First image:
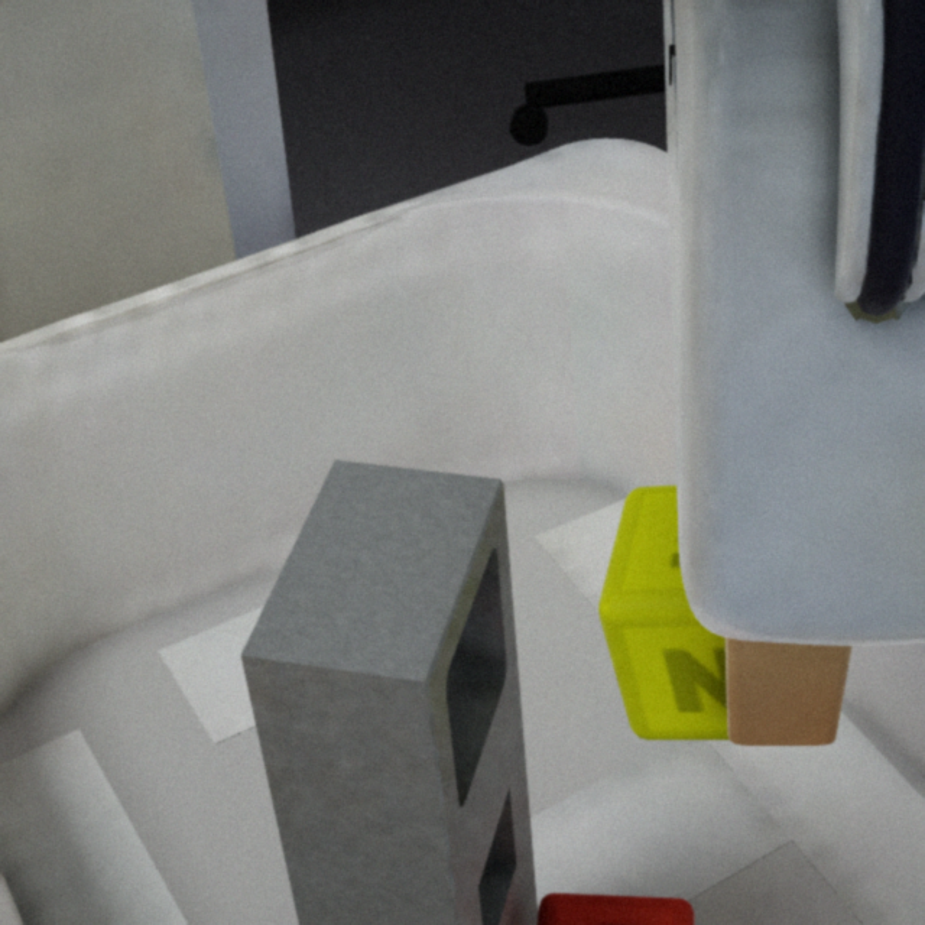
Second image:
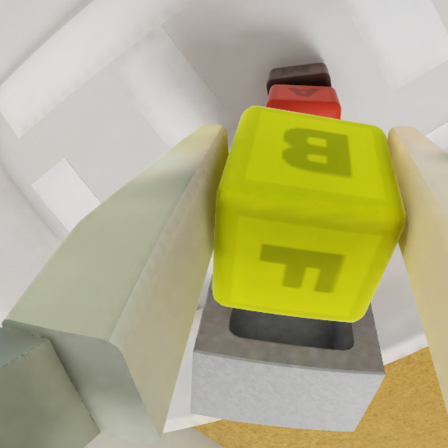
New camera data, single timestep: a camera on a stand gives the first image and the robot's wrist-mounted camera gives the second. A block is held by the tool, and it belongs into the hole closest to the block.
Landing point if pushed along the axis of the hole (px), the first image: (479, 593)
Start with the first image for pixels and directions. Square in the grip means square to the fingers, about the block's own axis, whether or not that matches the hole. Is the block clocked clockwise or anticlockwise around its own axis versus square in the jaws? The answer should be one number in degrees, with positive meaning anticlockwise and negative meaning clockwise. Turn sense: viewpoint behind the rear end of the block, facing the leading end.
-1
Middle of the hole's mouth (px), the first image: (478, 677)
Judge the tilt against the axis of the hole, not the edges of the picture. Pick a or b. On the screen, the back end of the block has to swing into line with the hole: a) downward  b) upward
a
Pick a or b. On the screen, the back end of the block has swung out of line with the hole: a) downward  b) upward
b
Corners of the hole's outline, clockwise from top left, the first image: (496, 539), (507, 674), (460, 816), (444, 680)
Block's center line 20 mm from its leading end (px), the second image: (304, 204)
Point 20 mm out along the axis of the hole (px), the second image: (305, 252)
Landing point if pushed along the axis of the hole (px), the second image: (273, 337)
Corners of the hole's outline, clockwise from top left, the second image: (240, 257), (344, 273), (355, 351), (226, 335)
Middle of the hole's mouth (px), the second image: (292, 301)
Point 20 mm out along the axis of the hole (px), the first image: (582, 692)
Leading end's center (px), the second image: (290, 264)
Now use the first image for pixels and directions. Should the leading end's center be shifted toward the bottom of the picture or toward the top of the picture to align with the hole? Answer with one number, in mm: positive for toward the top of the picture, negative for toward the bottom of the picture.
-15
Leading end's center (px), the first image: (627, 612)
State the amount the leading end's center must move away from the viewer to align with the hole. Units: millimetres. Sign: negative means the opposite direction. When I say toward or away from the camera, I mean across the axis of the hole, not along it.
8
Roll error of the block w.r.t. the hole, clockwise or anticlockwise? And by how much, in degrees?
1° clockwise
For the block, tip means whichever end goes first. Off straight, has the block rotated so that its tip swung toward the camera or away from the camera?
Away from the camera
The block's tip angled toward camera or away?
away
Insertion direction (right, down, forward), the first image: [-0.96, -0.11, 0.24]
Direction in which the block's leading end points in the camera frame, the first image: [-0.94, 0.05, 0.33]
